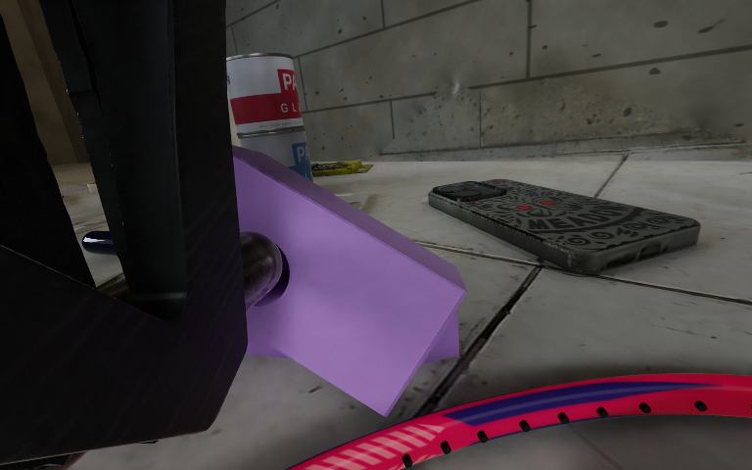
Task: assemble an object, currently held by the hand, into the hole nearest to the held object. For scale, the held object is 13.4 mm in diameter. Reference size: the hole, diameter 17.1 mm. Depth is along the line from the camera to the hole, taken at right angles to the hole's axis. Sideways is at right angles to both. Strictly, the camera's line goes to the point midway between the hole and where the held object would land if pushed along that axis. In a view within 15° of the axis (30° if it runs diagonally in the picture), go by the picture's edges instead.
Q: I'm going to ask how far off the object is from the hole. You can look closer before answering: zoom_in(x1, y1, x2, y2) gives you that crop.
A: zoom_in(190, 180, 370, 360)
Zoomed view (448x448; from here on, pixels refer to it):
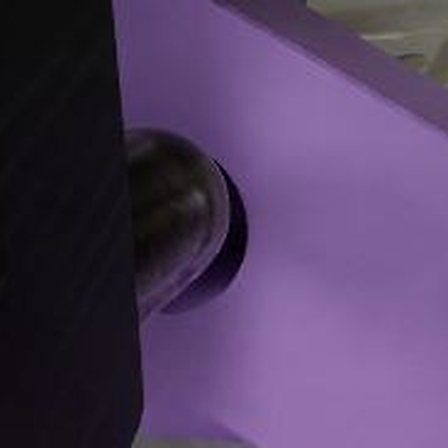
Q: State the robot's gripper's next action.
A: Tilt the object's rear end 6° toward the top of the picture and 3° to the near side, pivoting on its leading end. Move the object 2.4 mm toward the bottom of the picture and 6.8 mm to the far side. Then slide it straight in.
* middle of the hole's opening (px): [161, 226]
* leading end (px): [167, 195]
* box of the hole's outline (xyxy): [78, 137, 247, 313]
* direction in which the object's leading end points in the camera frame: [0.14, -0.23, 0.96]
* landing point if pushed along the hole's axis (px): [213, 177]
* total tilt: 7°
